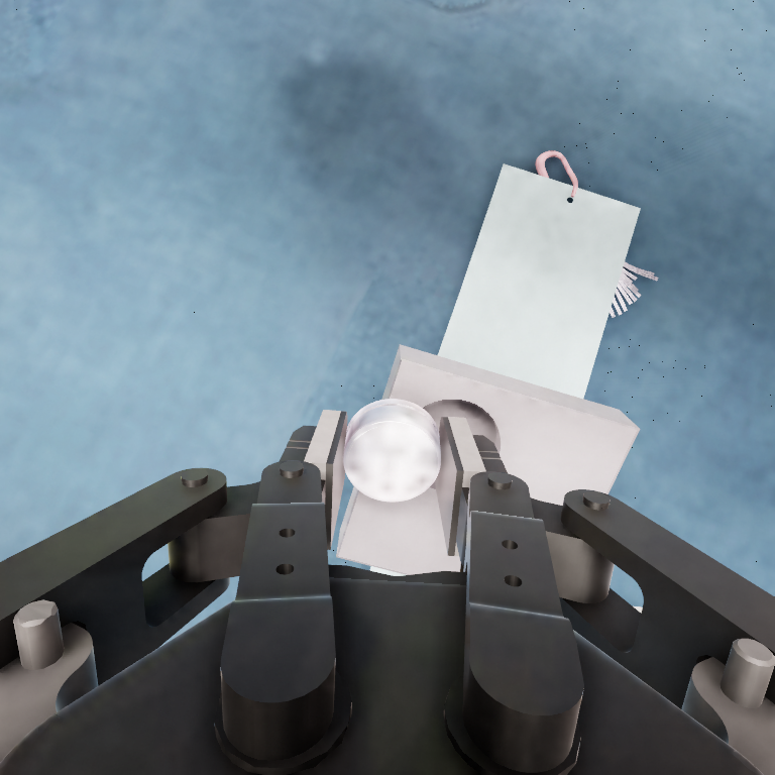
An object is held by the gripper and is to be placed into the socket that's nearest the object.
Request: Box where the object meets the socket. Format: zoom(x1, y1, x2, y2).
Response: zoom(240, 260, 620, 640)
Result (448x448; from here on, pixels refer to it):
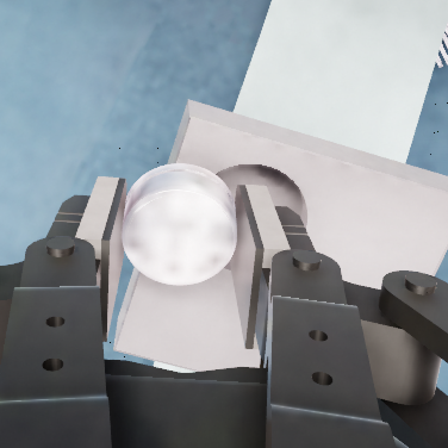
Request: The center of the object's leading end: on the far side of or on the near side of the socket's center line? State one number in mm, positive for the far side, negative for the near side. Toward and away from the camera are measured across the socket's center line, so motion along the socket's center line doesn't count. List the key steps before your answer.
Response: Leading end at (179, 213), socket at (248, 219)
Gap along the axis ≈ 4.2 mm
Pushed straight in, it lands at (179, 206)
Its miss has a component of 21.9 px to the near side
Scale that way ≈ 3.59 px/mm
Offset = 21.9 / 3.59 = 6.1 mm
Answer: -6.1
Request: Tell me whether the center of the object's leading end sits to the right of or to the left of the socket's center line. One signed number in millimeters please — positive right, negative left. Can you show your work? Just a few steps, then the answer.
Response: Leading end at (179, 213), socket at (248, 219)
Gap along the axis ≈ 4.2 mm
Pushed straight in, it lands at (179, 206)
Its miss has a component of 66.1 px left
Scale that way ≈ 3.93 px/mm
Offset = 66.1 / 3.93 = 16.8 mm
Answer: -16.8
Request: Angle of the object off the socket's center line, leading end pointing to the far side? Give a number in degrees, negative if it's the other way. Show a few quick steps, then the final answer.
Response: If it were straight, the object would be seen about 24° from end-on
It's seen about 30° from end-on
Its back end leans 30 - 24 = 6° to the far side, so its leading end points to the near side
Answer: -6
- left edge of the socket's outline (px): (189, 227)
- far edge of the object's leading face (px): (187, 260)
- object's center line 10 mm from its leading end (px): (179, 234)
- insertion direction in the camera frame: [0.00, -0.32, 0.95]
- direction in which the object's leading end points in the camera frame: [0.02, -0.42, 0.91]
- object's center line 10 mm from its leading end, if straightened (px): (180, 231)
